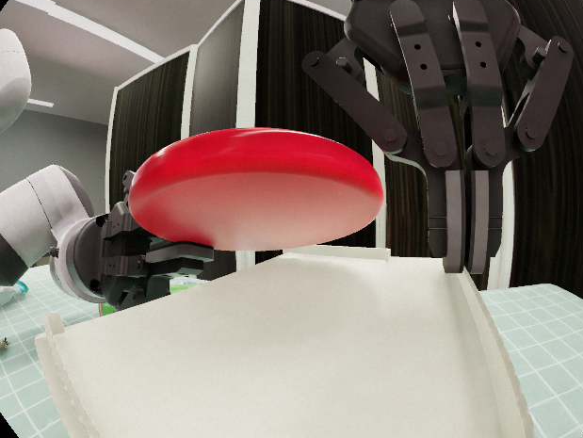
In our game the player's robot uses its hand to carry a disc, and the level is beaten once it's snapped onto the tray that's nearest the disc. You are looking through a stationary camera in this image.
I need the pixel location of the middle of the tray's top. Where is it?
[319, 303]
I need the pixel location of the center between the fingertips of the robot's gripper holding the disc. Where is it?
[192, 234]
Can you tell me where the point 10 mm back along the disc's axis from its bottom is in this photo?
[256, 204]
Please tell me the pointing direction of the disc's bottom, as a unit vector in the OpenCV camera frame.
[0.08, 0.94, -0.33]
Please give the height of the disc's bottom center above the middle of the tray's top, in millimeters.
21.5
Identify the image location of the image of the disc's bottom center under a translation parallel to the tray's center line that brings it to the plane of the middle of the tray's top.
[259, 281]
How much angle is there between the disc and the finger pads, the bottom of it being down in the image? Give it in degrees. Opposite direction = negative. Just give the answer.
90.0
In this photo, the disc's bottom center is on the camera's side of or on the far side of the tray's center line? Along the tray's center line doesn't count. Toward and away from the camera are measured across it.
far side
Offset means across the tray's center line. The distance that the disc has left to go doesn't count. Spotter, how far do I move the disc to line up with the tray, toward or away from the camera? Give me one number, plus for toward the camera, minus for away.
+24.4 mm
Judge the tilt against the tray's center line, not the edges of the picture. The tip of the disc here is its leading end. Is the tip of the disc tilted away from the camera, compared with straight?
No
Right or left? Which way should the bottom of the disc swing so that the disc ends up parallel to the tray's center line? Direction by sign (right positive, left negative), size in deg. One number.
-1.2
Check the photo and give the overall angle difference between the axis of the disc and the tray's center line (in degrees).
22.0
